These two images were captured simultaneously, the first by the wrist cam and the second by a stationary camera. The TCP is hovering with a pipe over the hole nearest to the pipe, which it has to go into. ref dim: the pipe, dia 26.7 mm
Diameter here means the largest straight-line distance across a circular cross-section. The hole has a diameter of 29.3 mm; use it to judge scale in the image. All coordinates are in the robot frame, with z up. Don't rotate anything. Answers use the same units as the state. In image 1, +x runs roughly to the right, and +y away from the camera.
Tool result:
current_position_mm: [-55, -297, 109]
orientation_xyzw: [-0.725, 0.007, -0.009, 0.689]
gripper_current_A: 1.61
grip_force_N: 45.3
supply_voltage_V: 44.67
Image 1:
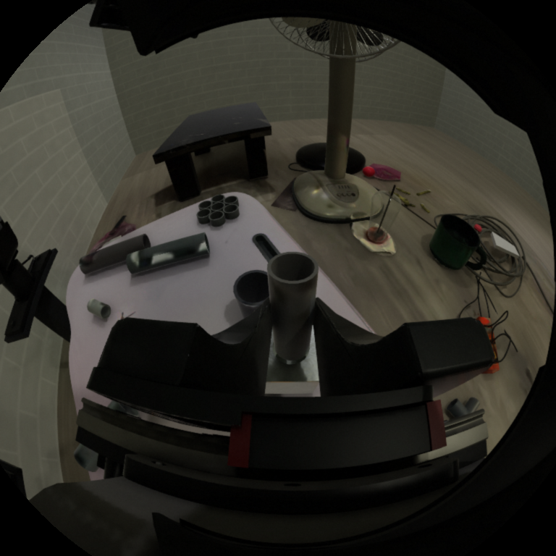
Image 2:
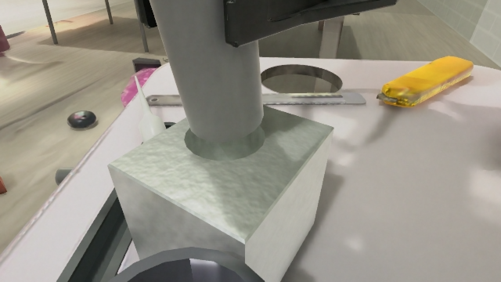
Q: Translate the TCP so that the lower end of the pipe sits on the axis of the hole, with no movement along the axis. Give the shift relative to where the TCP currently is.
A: [-1, 2, 0]
